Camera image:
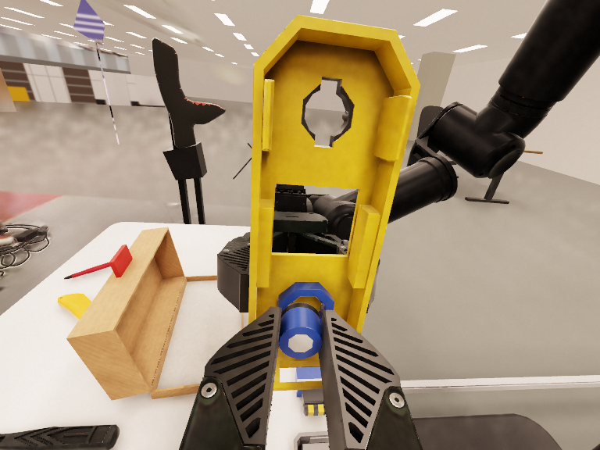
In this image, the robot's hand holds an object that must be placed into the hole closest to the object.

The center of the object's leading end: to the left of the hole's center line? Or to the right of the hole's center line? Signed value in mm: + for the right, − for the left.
-3.8
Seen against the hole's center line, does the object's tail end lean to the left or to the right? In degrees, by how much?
left, 5.6 degrees
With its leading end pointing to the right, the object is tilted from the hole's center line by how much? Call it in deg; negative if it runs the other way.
5.6
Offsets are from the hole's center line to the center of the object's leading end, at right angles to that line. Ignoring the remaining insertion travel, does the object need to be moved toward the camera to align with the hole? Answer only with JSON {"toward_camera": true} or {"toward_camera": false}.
{"toward_camera": false}
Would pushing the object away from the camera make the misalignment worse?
No
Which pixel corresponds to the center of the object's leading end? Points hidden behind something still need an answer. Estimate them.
(300, 315)
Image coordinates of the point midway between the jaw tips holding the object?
(300, 328)
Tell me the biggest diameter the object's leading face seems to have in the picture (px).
37 px
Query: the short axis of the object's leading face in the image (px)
28 px
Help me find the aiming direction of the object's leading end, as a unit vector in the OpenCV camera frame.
[-0.02, -0.39, 0.92]
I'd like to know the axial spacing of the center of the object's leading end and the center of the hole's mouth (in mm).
15.7 mm
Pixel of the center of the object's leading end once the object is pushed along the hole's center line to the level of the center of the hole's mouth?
(297, 297)
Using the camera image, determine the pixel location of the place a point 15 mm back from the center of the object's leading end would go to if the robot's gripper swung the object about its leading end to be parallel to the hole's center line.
(303, 336)
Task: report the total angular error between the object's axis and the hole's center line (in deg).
5.6 degrees
